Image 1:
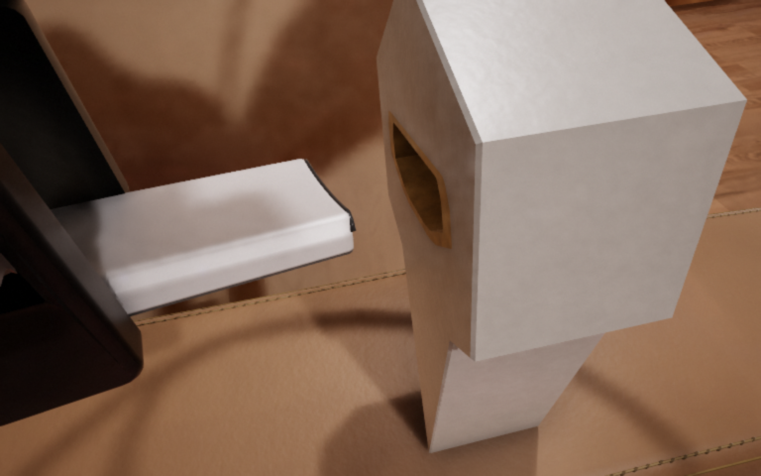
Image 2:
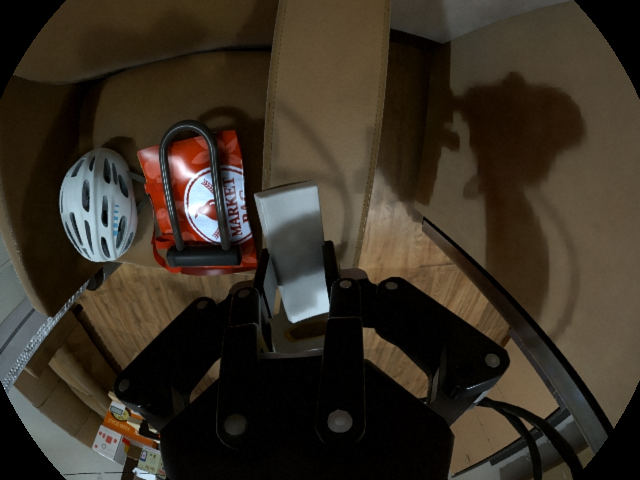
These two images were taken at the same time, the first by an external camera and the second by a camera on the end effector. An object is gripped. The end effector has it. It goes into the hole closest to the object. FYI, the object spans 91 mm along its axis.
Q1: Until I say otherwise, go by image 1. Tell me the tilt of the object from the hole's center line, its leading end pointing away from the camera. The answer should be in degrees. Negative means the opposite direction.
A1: 12
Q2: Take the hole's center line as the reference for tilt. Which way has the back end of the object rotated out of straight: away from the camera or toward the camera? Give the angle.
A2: Toward the camera, 12°
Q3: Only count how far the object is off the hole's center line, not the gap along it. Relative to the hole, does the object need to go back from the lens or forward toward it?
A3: Back from the lens, 3 mm.
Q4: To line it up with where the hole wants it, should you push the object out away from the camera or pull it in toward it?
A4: Push out
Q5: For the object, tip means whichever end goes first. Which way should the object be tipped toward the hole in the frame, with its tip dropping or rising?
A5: dropping
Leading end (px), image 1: (330, 201)
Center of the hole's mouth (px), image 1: (414, 179)
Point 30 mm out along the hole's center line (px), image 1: (260, 205)
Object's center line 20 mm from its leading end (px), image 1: (220, 228)
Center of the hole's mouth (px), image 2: (313, 330)
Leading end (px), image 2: (310, 314)
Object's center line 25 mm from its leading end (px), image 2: (305, 288)
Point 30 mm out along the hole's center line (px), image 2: (316, 299)
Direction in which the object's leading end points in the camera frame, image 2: [0.11, 0.85, 0.52]
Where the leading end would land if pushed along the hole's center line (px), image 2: (309, 330)
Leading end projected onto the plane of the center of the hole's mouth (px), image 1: (418, 186)
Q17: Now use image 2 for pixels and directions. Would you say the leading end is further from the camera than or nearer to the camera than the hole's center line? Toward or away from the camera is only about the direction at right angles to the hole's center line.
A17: Nearer
